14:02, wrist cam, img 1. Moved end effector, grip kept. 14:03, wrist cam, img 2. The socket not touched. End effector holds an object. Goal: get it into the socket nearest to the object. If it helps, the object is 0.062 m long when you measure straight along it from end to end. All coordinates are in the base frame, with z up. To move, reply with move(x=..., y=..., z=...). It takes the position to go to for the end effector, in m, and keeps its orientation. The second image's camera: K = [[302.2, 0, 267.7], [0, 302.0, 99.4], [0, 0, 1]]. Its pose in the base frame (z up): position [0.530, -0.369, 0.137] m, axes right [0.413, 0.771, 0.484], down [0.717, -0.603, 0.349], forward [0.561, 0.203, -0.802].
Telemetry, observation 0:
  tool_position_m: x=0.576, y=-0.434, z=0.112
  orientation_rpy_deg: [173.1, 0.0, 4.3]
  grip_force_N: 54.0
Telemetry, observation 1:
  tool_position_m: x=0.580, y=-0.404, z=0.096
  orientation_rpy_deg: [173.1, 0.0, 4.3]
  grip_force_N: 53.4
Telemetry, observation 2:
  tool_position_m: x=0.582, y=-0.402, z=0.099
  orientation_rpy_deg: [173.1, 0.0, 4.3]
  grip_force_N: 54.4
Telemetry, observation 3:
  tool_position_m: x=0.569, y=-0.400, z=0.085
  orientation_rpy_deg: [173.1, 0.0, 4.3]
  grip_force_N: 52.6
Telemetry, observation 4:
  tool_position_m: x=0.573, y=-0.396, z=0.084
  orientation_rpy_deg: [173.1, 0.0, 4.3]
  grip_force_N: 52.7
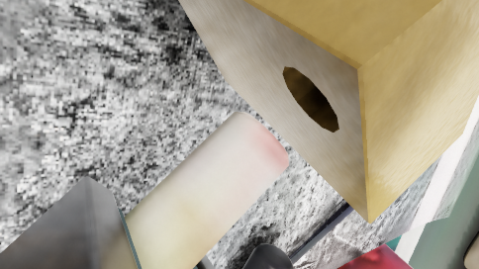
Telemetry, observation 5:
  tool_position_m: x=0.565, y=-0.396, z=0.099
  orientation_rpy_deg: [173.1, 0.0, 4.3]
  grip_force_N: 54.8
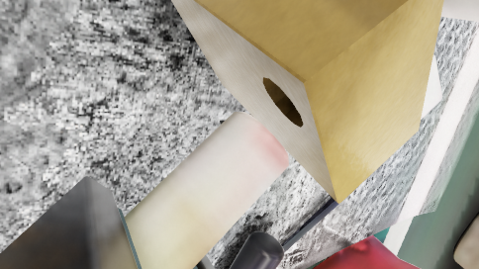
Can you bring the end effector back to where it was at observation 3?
move(x=0.569, y=-0.400, z=0.085)
